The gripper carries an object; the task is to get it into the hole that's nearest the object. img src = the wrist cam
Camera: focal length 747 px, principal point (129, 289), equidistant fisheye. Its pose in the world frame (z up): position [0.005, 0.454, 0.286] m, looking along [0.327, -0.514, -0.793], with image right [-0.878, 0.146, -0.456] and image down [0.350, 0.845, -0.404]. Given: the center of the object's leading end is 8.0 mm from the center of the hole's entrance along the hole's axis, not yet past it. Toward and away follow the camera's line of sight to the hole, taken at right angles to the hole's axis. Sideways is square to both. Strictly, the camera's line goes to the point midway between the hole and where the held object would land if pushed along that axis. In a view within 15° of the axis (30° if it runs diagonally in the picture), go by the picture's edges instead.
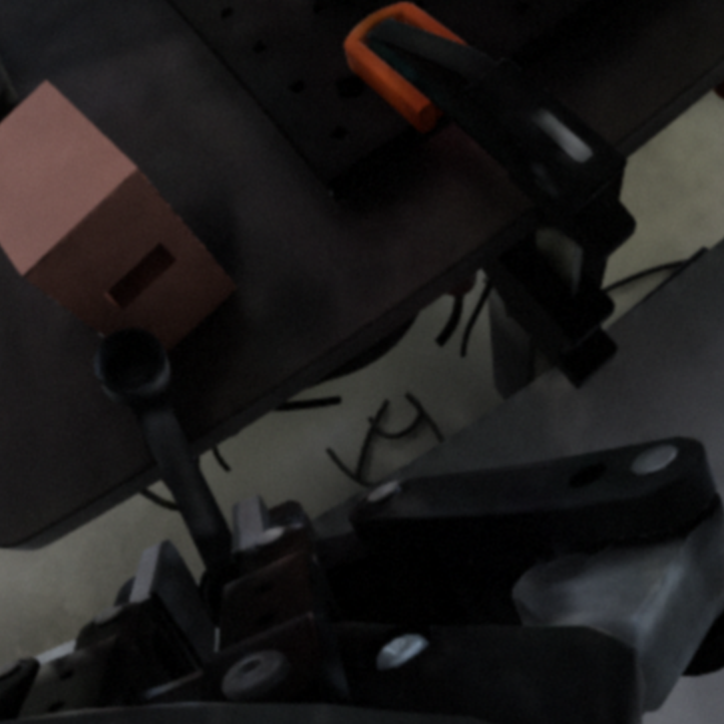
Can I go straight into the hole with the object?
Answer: Not yet. Tilt the object's rear end 10.5° to the right and 4.2° nearer to the camera, pivoting on its leading end. Roll it 16.7° anticlockwise, as seen from its rear end. Move the object 14.8 mm to the right and 4.2 mm nearer to the camera. Then guide it straight in.
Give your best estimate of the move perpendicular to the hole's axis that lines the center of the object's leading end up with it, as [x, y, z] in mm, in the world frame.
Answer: [-13.7, -6.5, 2.5]
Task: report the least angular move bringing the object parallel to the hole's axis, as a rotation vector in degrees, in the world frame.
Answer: [3, 1, 11]
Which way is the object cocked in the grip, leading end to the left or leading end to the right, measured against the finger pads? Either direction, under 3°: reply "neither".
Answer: neither
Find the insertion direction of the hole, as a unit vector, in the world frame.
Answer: [0.43, -0.90, 0.00]
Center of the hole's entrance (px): (140, 277)
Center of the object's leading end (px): (118, 338)
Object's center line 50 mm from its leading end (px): (199, 503)
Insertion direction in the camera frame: [-0.51, -0.61, 0.60]
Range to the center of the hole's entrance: 19.9 cm
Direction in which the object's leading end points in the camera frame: [-0.38, -0.75, 0.54]
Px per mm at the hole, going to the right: 3.7
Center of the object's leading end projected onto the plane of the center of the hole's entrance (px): (104, 319)
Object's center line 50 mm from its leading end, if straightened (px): (227, 479)
